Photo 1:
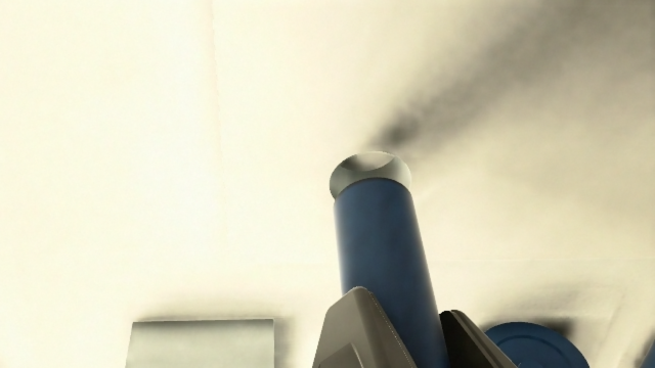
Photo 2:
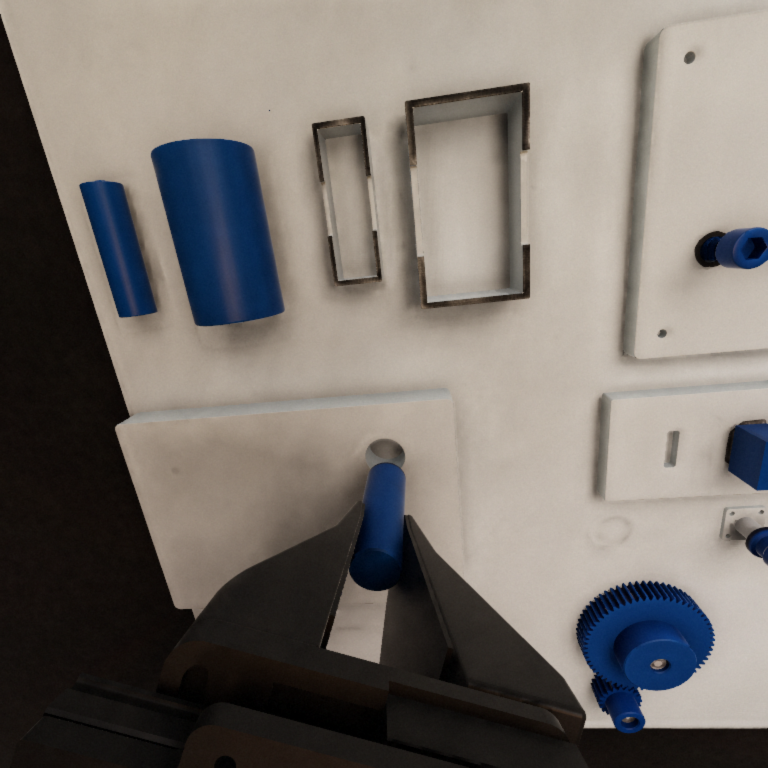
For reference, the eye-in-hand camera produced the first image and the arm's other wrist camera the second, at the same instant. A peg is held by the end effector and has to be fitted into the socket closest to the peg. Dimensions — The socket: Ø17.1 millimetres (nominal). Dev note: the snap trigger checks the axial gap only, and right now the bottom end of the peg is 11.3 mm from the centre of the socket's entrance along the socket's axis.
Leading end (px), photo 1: (372, 206)
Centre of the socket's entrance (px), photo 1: (370, 183)
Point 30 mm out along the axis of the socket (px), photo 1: (386, 292)
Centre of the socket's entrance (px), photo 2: (385, 456)
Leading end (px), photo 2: (386, 478)
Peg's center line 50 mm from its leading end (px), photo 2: (375, 570)
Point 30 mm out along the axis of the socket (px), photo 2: (379, 496)
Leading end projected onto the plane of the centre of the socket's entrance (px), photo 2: (388, 465)
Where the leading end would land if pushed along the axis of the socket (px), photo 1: (367, 168)
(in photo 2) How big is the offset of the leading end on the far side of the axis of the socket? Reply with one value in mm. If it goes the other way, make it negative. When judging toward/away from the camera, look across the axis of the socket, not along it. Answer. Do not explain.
3.7
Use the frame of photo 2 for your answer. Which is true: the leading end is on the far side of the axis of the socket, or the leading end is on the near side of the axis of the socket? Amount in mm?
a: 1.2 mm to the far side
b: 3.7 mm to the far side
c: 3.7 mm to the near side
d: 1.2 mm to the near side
b
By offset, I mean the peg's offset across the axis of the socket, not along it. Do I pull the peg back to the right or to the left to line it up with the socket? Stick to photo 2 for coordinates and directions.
left
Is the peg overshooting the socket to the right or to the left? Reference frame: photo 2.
right
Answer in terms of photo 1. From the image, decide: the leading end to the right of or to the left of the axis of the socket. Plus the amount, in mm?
Left, 0.2 mm
